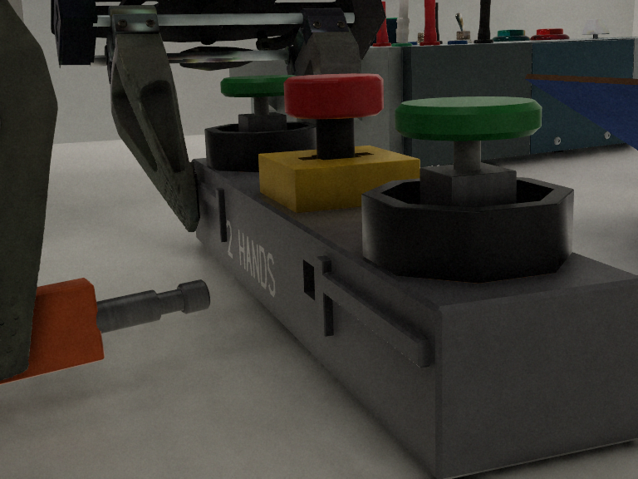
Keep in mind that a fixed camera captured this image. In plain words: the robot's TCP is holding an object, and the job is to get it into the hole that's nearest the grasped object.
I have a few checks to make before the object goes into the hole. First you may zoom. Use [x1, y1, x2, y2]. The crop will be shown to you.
[30, 120, 370, 460]
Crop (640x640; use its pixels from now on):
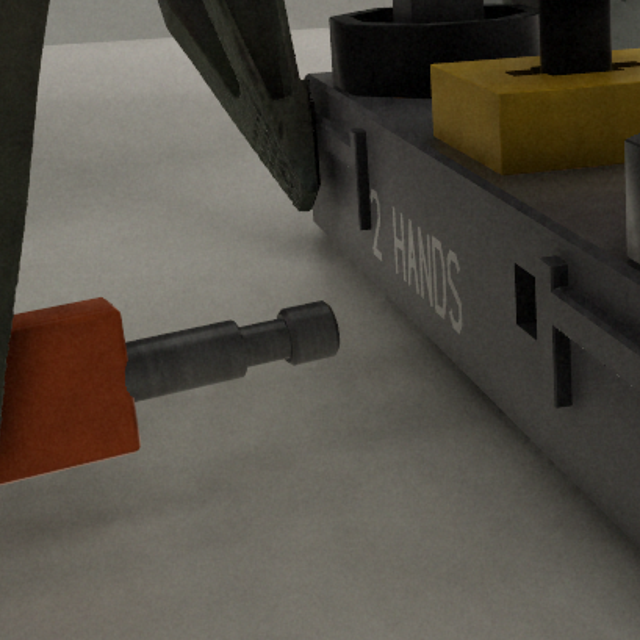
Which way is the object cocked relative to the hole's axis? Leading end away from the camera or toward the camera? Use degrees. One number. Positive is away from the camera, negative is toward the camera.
7
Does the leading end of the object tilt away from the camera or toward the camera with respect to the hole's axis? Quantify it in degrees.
away, 7°
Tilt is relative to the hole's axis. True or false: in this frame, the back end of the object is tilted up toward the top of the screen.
False
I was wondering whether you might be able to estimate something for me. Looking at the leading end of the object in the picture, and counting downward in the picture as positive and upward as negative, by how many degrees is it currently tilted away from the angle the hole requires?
-5°
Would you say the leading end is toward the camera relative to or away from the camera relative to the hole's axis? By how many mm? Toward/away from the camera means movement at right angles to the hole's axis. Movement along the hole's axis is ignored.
toward, 0.4 mm
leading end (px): (331, 327)
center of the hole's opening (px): (525, 301)
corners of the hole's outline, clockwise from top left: (514, 262), (535, 277), (537, 341), (517, 324)
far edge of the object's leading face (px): (322, 329)
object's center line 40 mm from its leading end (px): (36, 392)
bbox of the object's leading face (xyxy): [321, 299, 341, 356]
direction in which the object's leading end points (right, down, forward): [0.89, -0.18, 0.42]
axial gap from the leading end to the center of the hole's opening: 28.6 mm
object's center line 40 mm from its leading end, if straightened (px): (30, 368)
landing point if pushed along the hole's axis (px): (526, 301)
